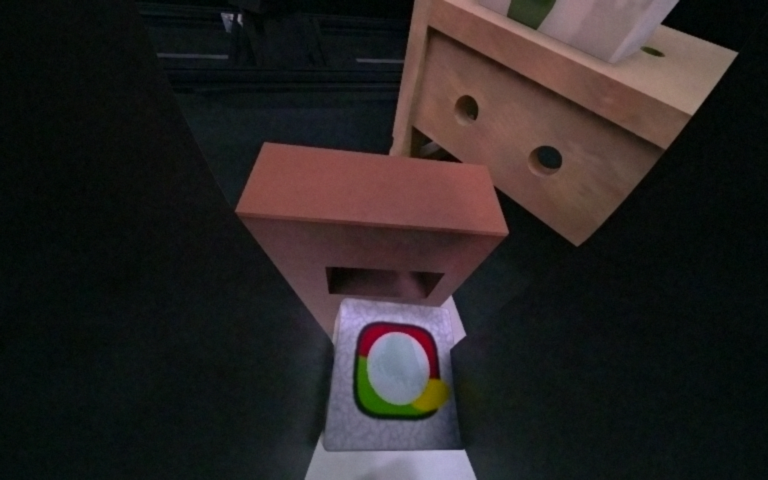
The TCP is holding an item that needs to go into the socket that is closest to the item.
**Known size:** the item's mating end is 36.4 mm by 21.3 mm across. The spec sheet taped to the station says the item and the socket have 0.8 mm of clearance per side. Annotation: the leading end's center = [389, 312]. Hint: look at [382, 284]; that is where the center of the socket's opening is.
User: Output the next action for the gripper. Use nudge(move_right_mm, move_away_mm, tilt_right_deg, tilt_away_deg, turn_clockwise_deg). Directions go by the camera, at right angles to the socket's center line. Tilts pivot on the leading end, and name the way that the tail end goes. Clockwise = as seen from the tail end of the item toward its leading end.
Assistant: nudge(-2.5, -6.8, 1, 1, -7)
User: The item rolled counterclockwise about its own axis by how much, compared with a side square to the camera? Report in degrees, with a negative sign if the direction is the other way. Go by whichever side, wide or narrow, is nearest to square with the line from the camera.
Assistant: -15.5
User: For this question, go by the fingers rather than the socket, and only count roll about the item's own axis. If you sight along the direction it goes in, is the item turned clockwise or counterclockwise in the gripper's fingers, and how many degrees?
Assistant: Clockwise, 13.1 degrees
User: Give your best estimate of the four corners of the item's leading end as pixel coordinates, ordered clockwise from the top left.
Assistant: [342, 296], [449, 307], [425, 325], [335, 317]
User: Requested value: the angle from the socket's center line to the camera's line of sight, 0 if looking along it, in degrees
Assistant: 66.4
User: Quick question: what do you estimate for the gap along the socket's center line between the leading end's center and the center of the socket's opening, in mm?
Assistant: 8
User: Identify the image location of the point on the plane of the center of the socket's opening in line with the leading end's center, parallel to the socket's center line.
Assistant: [389, 291]
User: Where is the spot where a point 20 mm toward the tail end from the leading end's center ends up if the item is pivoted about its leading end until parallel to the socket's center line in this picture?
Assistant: [390, 376]
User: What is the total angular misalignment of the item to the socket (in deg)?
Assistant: 1.0
